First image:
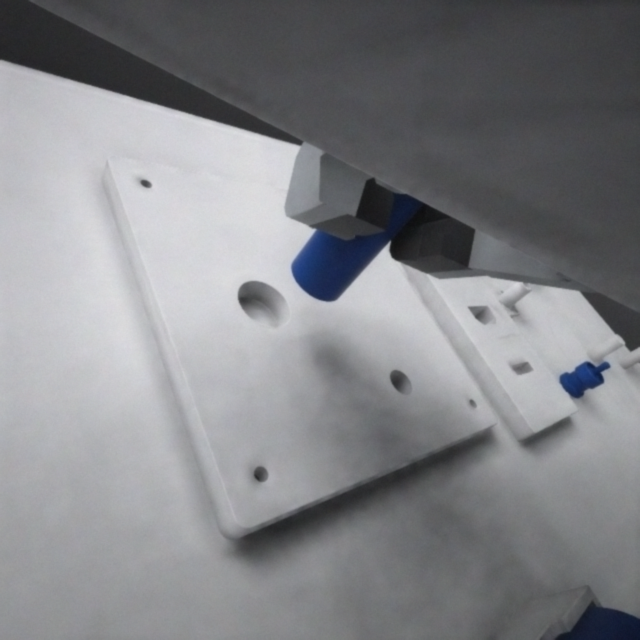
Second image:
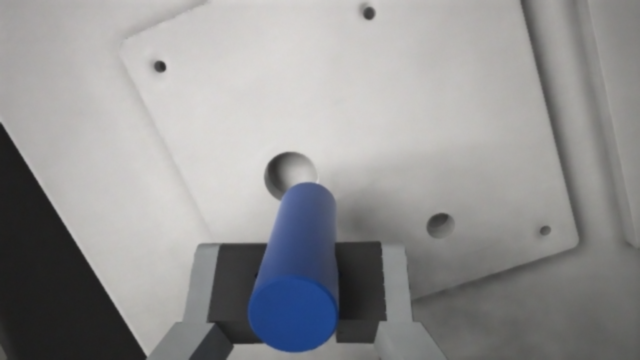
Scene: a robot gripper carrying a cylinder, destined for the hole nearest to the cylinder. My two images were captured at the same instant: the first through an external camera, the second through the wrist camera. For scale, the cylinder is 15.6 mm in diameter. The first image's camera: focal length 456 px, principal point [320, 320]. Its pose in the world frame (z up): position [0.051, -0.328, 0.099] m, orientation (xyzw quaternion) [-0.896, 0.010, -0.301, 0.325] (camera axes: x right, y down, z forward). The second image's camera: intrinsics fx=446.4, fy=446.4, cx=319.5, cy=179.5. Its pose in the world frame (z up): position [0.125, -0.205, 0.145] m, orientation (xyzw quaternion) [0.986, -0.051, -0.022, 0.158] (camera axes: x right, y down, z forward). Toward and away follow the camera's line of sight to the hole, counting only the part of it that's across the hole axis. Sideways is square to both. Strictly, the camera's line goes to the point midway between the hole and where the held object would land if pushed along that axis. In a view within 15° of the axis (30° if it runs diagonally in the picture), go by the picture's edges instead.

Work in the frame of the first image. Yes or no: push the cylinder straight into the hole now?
No. Shift the cylinder 6.9 mm to the left. Then slide it straight in.
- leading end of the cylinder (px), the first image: [315, 279]
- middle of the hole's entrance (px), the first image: [265, 303]
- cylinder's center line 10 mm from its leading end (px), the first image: [336, 254]
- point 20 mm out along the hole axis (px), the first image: [300, 256]
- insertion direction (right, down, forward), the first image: [-0.53, 0.59, 0.61]
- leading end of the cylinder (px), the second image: [308, 208]
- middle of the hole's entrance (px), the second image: [291, 178]
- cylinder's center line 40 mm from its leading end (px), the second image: [297, 287]
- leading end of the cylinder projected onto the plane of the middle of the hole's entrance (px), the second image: [311, 188]
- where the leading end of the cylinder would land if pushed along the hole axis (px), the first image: [284, 317]
